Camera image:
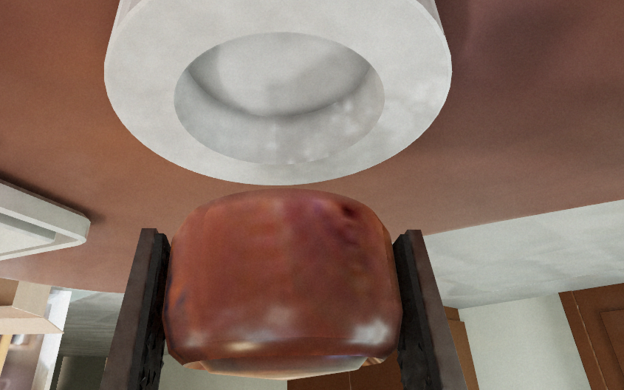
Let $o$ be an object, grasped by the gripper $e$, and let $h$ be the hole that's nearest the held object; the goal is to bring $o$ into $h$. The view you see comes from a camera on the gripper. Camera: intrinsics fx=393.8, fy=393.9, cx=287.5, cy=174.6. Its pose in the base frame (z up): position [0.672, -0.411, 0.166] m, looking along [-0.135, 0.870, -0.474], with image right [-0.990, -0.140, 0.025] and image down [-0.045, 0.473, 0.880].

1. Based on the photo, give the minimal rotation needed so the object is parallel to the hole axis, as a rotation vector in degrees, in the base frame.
[-1, 0, 0]
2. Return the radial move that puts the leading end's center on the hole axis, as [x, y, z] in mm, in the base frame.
[1.1, -9.7, 0.0]
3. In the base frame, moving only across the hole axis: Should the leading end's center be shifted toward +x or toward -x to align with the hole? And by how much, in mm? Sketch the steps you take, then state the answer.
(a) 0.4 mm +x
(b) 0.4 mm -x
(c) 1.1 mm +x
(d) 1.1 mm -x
Move to the right ≈ 0.2 mm, along [-0.99, -0.13, 0.00]
Move away from the viewer ≈ -9.7 mm, along [-0.13, 0.99, 0.00]
x: 0.2 × -0.99 + -9.7 × -0.13 = 1.1 mm
Answer: c
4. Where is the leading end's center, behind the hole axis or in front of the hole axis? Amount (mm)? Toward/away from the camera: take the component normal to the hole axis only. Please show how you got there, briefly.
Leading end at (281, 233), hole at (280, 113)
Gap along the axis ≈ 40.9 mm
Pushed straight in, it lands at (279, 129)
Its miss has a component of 15.9 px away from the viewer
Scale that way ≈ 1.63 px/mm
Offset = 15.9 / 1.63 = 9.8 mm
Answer: behind, 9.8 mm
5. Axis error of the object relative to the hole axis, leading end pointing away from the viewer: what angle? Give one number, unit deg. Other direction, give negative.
1
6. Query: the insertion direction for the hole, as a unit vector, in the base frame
[0.00, 0.00, -1.00]
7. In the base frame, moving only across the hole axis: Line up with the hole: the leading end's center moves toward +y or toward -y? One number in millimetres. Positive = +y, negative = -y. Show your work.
Move to the right ≈ 0.2 mm, along [-0.99, -0.13, 0.00]
Move away from the viewer ≈ -9.7 mm, along [-0.13, 0.99, 0.00]
y: 0.2 × -0.13 + -9.7 × 0.99 = -9.6 mm
Answer: -9.6
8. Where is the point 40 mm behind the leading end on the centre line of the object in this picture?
(283, 370)
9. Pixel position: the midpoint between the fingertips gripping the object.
(282, 247)
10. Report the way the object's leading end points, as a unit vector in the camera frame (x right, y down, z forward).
[-0.02, -0.87, 0.50]
